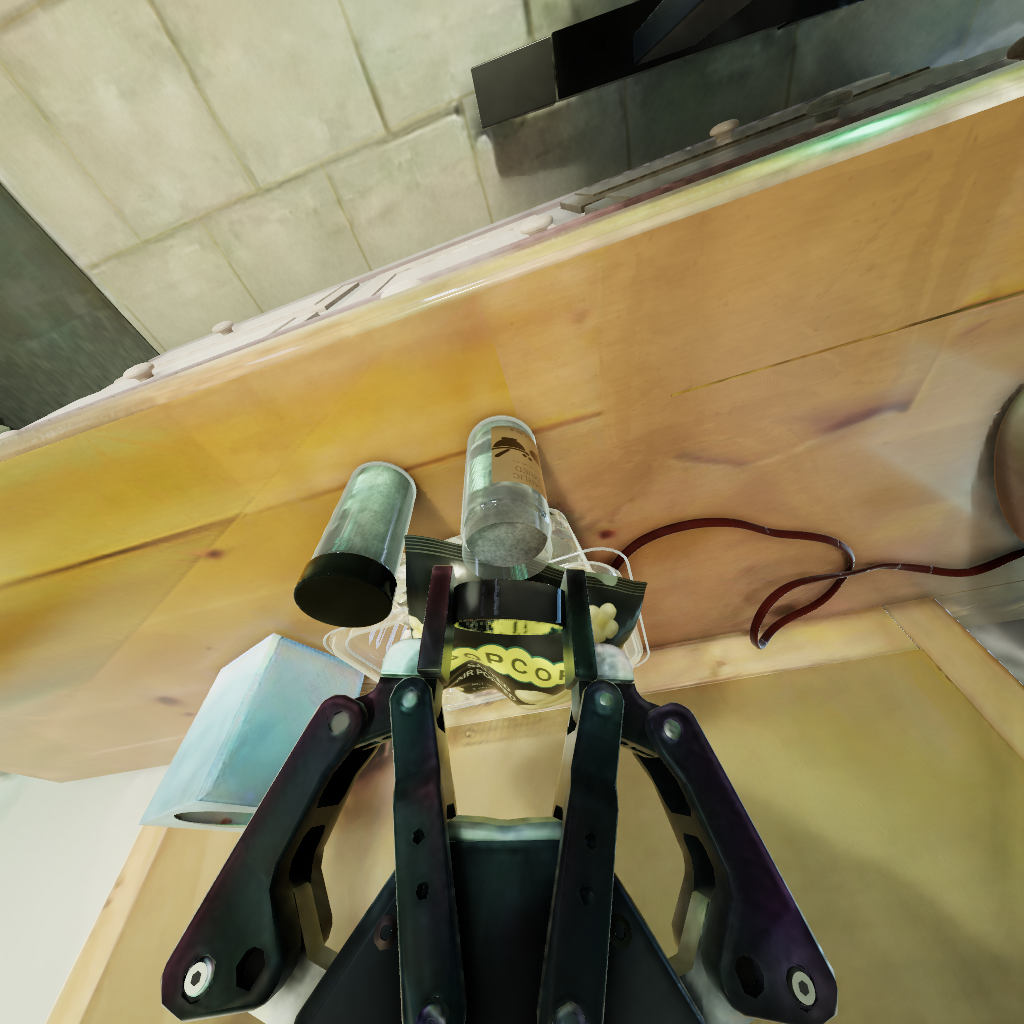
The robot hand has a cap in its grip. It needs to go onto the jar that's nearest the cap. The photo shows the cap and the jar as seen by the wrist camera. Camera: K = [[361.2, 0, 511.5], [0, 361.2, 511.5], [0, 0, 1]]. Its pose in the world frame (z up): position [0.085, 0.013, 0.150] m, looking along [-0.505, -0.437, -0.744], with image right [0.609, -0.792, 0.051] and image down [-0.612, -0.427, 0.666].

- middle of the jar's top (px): (506, 540)
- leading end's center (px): (510, 593)
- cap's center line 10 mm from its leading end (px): (508, 619)
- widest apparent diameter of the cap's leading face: 114 px
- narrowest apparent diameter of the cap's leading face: 25 px
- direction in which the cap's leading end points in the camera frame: [0.05, -0.90, 0.42]
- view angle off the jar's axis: 46 degrees
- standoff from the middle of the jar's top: 28.3 mm
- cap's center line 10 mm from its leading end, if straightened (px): (511, 615)
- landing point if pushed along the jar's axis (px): (507, 541)
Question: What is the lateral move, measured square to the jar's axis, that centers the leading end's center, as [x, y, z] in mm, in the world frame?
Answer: [0.3, 0.5, 0.0]
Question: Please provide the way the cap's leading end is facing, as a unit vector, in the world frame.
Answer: [0.37, 0.17, -0.92]
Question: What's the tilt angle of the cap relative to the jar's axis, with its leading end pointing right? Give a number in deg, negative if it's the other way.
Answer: 6
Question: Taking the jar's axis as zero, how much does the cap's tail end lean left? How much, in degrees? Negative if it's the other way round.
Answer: 6
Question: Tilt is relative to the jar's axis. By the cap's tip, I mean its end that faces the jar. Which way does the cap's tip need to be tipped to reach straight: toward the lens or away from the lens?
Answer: Away from the lens, by 23°.
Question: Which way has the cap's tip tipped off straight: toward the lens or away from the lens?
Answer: Toward the lens, by 23°.
